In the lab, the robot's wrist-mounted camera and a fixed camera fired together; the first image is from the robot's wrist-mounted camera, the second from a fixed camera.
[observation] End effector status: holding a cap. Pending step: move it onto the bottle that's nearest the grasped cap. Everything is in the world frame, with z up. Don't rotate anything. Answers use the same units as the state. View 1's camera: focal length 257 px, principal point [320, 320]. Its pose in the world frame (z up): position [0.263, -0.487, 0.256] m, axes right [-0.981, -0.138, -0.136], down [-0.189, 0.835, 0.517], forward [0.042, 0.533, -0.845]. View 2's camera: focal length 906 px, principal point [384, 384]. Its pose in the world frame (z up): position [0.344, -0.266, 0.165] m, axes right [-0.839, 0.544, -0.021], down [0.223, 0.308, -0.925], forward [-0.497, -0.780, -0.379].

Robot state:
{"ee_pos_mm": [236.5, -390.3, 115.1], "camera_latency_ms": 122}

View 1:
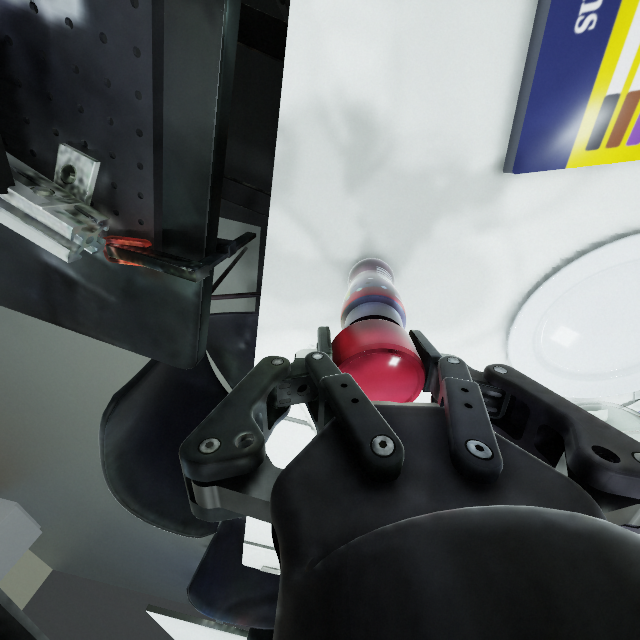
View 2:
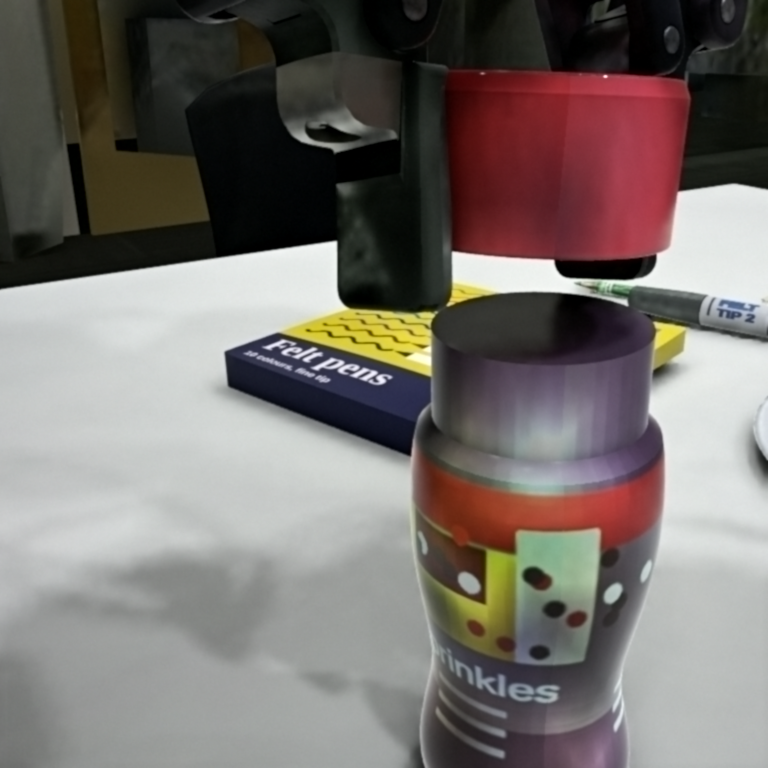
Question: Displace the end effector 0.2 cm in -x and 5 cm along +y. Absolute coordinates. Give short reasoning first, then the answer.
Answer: Now at [236.5, -390.3, 115.1]
Move by [-2.0, 50.0, 0.0]
x: 236.5 - 2.0 = 234.5
y: -390.3 + 50.0 = -340.3
z: 115.1 + 0.0 = 115.1
Answer: [234.5, -340.3, 115.1]
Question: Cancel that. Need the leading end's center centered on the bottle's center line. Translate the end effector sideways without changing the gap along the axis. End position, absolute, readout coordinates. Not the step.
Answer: [233.1, -388.6, 115.1]
